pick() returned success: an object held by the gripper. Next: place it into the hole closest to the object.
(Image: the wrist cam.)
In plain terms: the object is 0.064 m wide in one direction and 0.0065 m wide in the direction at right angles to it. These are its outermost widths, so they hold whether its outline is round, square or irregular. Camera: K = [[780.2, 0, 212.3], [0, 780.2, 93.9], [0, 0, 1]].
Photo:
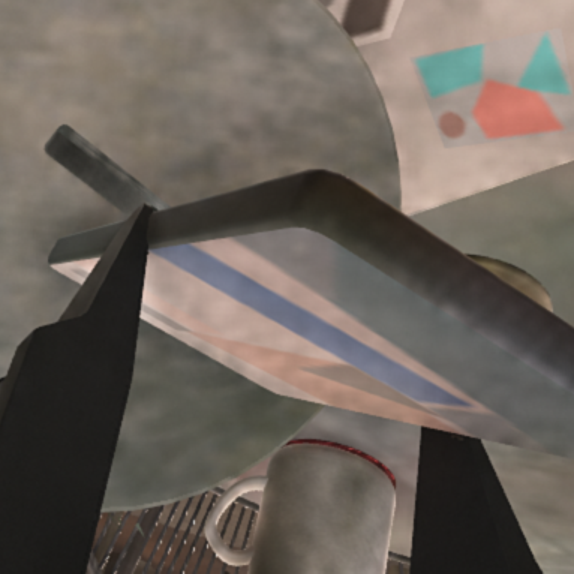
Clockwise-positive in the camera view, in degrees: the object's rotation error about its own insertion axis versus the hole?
-6°
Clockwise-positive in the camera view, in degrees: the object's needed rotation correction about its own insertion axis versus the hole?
6°
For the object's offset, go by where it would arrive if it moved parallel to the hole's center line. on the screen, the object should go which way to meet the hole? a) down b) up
b
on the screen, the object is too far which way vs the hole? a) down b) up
a
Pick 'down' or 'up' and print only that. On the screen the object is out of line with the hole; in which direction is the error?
down
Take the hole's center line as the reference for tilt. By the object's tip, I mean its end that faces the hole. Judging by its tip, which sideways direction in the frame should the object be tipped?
Right
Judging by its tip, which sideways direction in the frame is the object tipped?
Left
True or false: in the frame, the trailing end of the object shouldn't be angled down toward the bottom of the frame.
False
